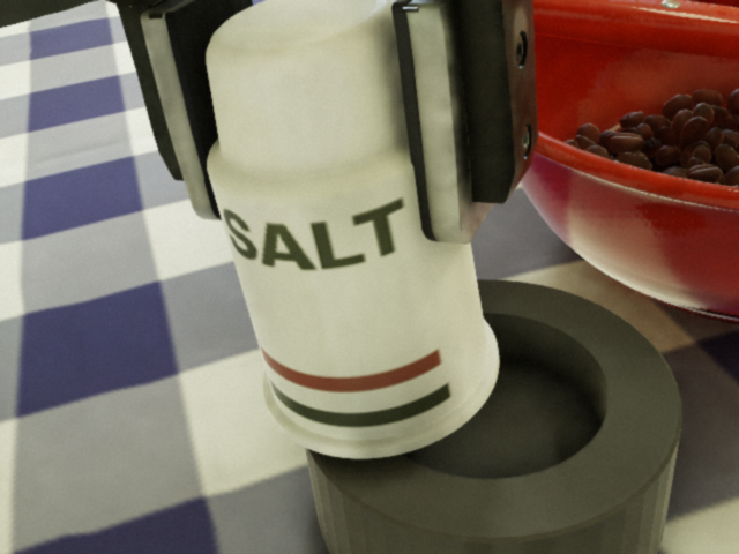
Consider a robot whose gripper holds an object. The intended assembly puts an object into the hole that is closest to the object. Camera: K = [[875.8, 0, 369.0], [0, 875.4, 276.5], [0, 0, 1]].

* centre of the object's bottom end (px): (381, 373)

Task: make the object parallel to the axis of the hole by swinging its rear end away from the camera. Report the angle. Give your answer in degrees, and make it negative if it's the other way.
+1
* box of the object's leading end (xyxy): [266, 300, 499, 463]
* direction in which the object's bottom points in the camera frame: [0.18, 0.80, 0.57]

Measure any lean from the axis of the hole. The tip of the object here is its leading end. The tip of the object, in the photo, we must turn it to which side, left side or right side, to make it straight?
left
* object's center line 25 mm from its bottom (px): (357, 268)
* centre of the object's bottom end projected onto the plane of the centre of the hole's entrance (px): (383, 387)
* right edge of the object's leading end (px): (499, 358)

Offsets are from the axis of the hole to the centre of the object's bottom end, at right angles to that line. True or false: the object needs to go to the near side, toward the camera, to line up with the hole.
True

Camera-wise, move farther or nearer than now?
Nearer
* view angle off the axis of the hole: 47 degrees
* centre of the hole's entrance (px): (485, 386)

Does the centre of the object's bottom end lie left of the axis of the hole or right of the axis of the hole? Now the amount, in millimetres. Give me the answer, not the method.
19.6 mm left

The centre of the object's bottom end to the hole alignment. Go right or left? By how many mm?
19.6 mm right
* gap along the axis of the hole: 3.7 mm
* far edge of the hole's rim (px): (475, 313)
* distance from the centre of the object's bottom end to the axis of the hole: 19.7 mm
